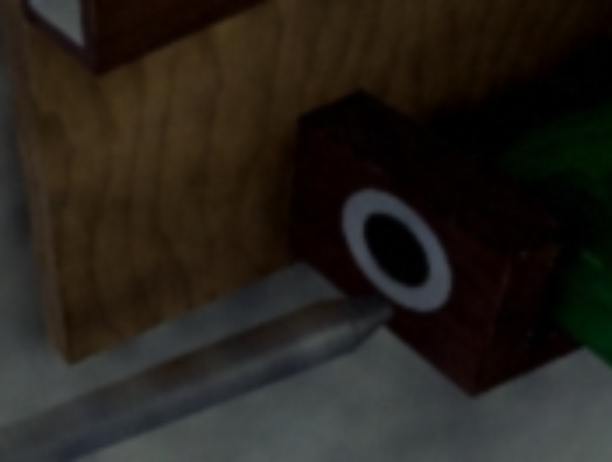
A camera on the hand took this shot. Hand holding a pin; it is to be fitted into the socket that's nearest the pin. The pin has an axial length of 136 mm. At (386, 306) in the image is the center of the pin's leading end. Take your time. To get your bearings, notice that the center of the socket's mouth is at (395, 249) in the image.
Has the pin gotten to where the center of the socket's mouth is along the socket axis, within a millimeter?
No
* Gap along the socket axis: 7.8 mm
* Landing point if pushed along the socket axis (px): (432, 285)
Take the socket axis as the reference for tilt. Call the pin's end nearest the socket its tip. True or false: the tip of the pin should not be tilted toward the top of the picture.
False
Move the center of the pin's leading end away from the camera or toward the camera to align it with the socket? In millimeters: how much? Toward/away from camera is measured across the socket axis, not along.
2.6 mm away
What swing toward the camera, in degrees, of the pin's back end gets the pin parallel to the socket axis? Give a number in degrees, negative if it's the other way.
6
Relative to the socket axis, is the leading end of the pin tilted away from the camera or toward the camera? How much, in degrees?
6 deg toward
